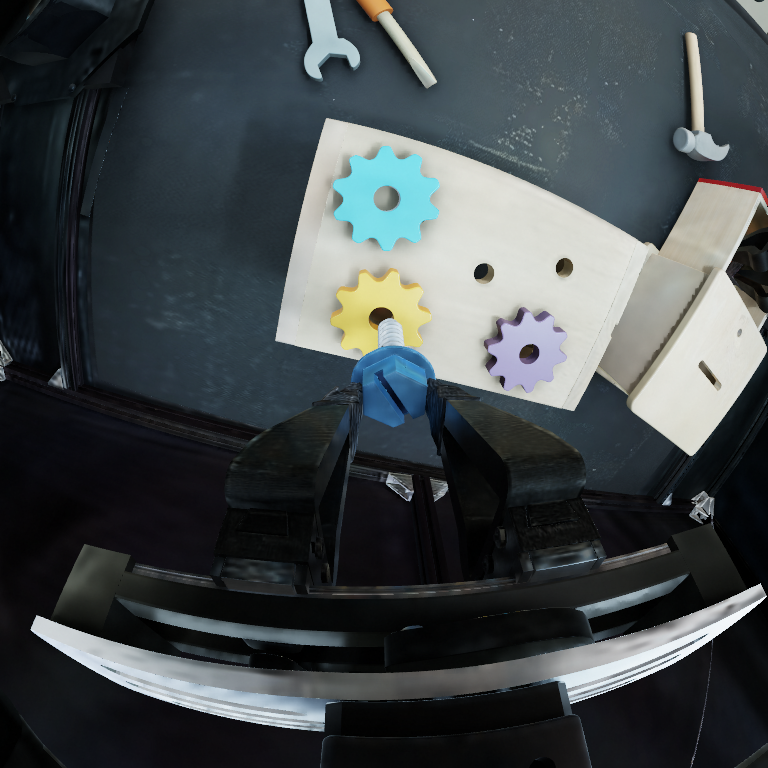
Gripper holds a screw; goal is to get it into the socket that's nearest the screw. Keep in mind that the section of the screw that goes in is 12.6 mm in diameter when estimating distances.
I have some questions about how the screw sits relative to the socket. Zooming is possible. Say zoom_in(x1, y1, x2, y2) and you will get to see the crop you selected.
zoom_in(350, 300, 450, 400)
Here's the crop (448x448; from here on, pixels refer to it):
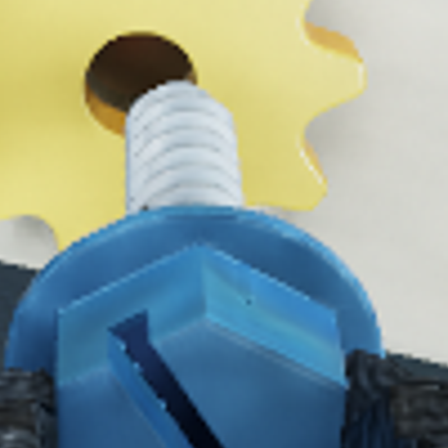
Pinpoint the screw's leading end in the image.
(173, 124)
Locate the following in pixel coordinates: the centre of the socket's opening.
(140, 86)
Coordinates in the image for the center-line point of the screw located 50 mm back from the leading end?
(188, 388)
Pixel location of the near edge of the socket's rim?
(132, 32)
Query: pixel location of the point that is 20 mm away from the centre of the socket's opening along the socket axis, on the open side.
(147, 147)
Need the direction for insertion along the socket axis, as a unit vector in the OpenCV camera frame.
[-0.05, -0.48, 0.87]
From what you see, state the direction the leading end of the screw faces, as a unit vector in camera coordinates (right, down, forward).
[-0.02, -0.59, 0.81]
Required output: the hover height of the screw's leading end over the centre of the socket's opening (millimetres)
8.7 mm
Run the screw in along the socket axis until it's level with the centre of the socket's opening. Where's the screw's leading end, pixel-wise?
(169, 99)
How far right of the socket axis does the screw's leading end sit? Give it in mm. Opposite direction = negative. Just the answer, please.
3.2
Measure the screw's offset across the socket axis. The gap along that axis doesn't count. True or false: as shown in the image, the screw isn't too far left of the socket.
True
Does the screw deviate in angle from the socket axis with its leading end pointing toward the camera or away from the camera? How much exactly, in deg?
Toward, 7 deg
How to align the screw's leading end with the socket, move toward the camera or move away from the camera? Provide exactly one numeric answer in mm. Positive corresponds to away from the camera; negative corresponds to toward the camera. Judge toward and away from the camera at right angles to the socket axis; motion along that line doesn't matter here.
-2.1
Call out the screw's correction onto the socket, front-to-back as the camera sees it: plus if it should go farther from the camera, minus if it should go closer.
-2.1 mm
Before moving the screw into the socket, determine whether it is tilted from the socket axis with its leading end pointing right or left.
Right
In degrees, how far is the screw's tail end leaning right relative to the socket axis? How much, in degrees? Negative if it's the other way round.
-3
